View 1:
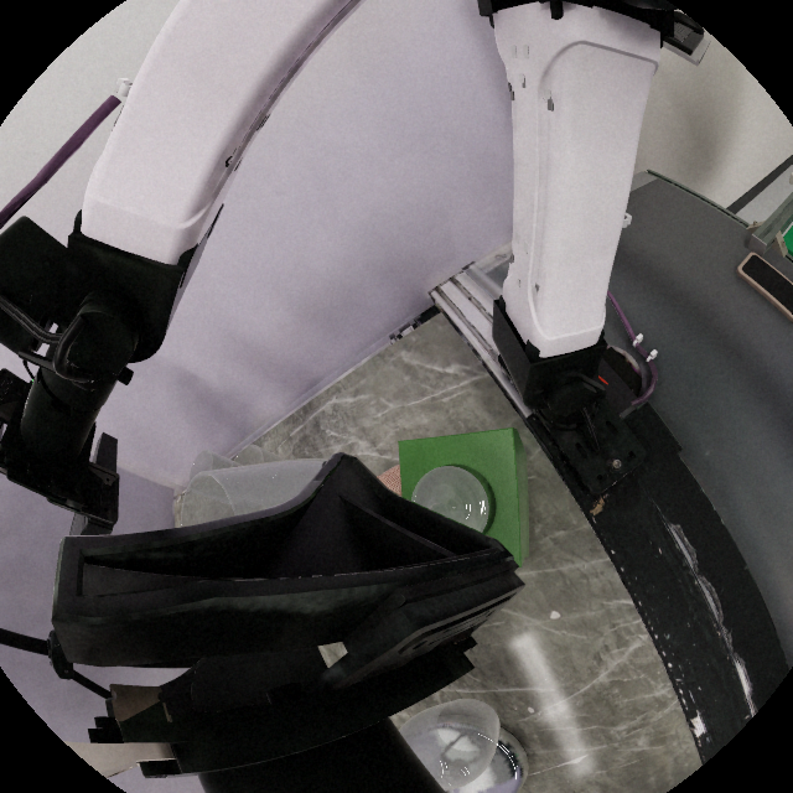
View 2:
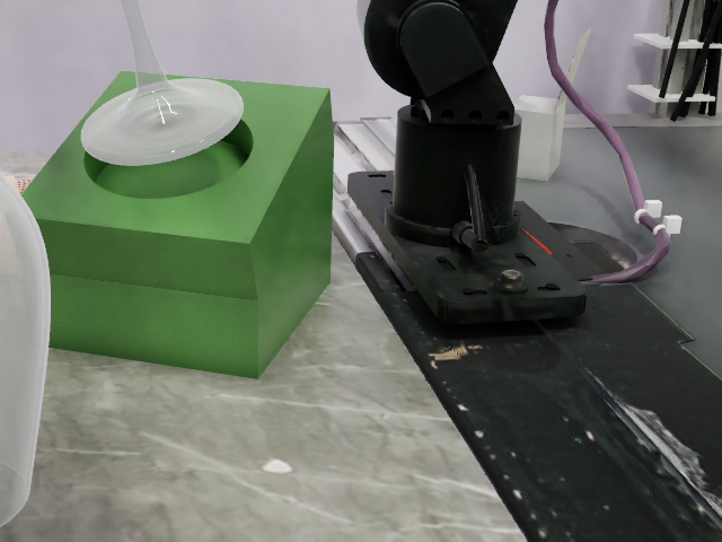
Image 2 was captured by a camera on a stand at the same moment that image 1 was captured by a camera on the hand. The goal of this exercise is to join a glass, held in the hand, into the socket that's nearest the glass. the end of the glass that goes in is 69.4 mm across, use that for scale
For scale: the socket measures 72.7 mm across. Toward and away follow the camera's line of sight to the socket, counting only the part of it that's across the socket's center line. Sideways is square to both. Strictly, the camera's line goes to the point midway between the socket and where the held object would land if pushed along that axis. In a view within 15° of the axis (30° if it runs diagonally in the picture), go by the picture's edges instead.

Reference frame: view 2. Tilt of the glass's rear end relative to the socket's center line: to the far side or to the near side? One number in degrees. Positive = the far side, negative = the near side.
5
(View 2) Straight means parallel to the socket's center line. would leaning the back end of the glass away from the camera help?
no
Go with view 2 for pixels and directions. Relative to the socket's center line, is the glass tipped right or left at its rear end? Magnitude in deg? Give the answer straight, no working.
Left, 4 degrees
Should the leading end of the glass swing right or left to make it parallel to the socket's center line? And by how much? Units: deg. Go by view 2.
Left, 4 degrees
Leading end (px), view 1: [449, 508]
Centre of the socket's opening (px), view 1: [454, 506]
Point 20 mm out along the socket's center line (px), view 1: [446, 510]
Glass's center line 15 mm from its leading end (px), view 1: [441, 510]
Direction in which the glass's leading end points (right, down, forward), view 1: [0.56, 0.17, 0.81]
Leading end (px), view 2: [163, 125]
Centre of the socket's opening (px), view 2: [169, 148]
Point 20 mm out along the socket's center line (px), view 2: [161, 108]
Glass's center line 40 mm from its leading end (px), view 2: [139, 37]
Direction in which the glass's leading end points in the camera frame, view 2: [0.14, 0.80, 0.58]
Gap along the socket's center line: 0.0117 m
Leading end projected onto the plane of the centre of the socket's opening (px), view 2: [168, 148]
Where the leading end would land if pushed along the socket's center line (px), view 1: [453, 505]
